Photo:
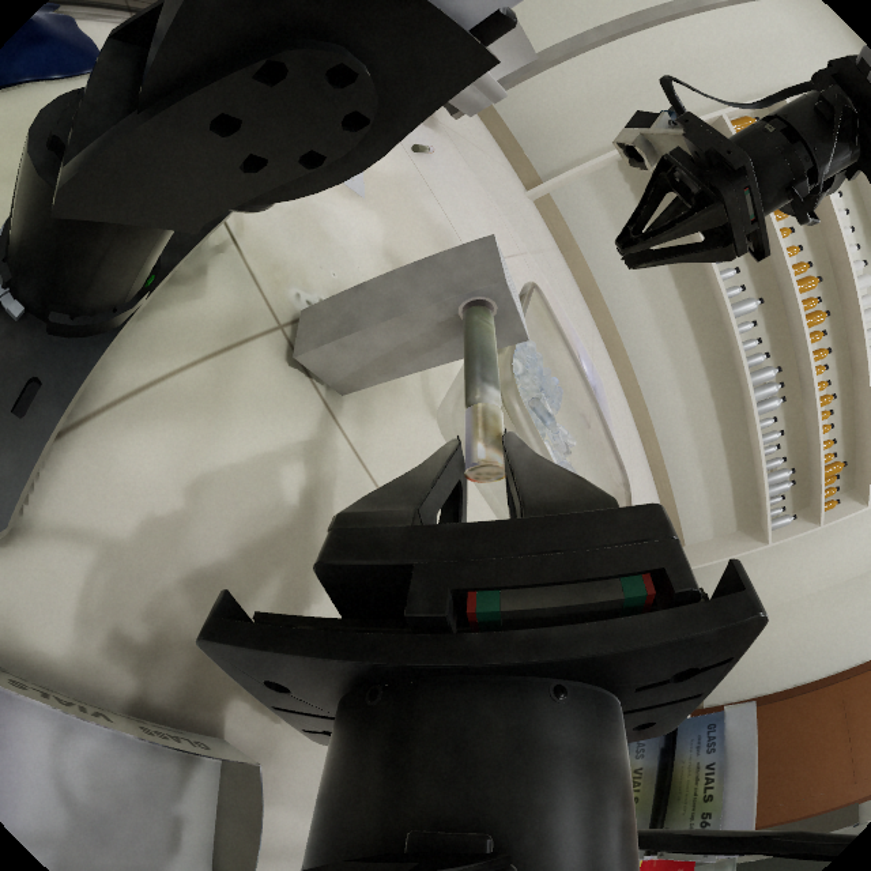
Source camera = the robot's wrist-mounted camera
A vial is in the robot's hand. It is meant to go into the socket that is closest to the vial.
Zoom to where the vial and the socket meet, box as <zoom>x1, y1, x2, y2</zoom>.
<zoom>390, 280, 550, 440</zoom>
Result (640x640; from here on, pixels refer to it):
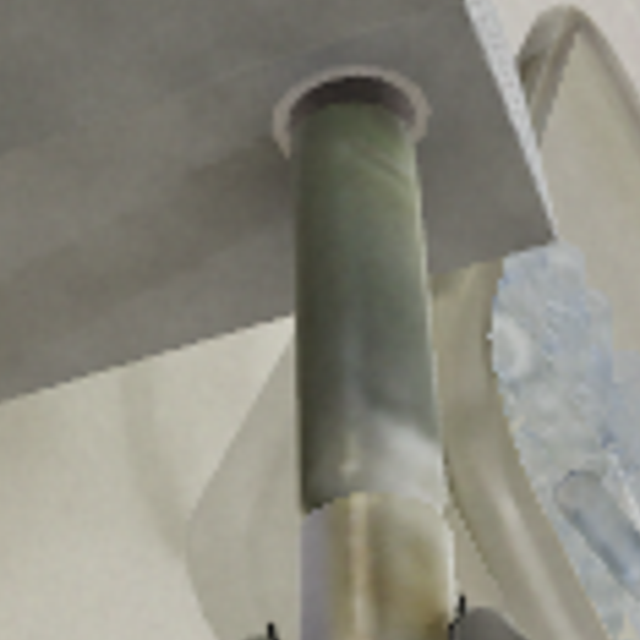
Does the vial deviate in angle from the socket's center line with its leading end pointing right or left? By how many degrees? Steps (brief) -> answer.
Leading end at [351, 142]
50 mm back along its center line: [371, 486]
If it were straight, that would be at [407, 509]
The difference has a component of 31.8 px left
At about 9.98 px/mm, that's 31.8 / 9.98 = 3.2 mm
Its rear end leans asin(3.2 / 50) = 4° that way, so its leading end points right
Final answer: 4 deg right
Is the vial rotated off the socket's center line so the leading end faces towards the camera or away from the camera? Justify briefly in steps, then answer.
If it were straight, the vial would be seen about 48° from end-on
It's seen about 42° from end-on
Its rear end leans 48 - 42 = 6° towards the camera, so its leading end points away from the camera
Final answer: away
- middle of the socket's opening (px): [350, 120]
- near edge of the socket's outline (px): [343, 76]
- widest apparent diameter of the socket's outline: 130 px
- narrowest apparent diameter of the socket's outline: 86 px
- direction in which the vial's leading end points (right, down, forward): [0.03, -0.86, 0.51]
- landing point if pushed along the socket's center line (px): [350, 134]
